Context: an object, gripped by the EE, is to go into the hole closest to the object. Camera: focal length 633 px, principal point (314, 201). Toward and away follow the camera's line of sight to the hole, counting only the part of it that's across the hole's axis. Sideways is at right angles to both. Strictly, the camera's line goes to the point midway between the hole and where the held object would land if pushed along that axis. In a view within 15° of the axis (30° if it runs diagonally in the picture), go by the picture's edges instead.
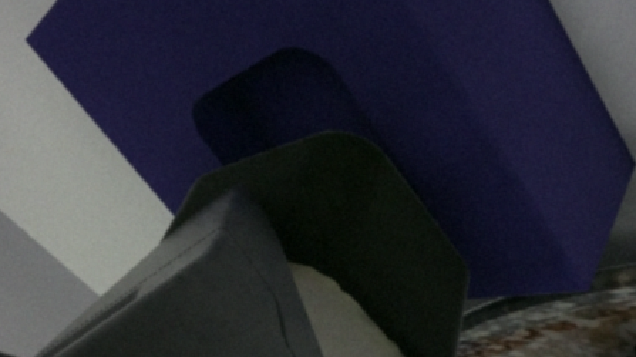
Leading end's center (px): (329, 231)
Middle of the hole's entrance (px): (304, 170)
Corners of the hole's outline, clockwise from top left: (178, 109), (309, 30), (452, 241), (301, 265)
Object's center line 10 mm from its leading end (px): (313, 277)
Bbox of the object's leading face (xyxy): [177, 112, 486, 310]
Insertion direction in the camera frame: [0.52, -0.62, 0.58]
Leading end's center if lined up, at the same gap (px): (278, 200)
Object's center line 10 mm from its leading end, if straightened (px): (299, 270)
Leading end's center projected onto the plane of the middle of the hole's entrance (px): (354, 198)

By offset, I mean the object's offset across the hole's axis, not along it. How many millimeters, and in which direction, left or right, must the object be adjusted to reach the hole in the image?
10.5 mm, left

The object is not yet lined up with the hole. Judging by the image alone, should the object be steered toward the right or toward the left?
Toward the left

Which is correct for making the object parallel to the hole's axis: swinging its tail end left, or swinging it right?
Left

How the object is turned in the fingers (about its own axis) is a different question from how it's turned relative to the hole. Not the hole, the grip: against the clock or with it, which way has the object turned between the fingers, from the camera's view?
with

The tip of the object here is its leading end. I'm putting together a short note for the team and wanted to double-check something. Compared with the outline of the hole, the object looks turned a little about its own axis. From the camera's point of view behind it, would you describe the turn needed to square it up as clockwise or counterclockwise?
Counterclockwise

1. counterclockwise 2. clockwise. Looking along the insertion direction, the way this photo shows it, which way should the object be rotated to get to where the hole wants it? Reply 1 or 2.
1
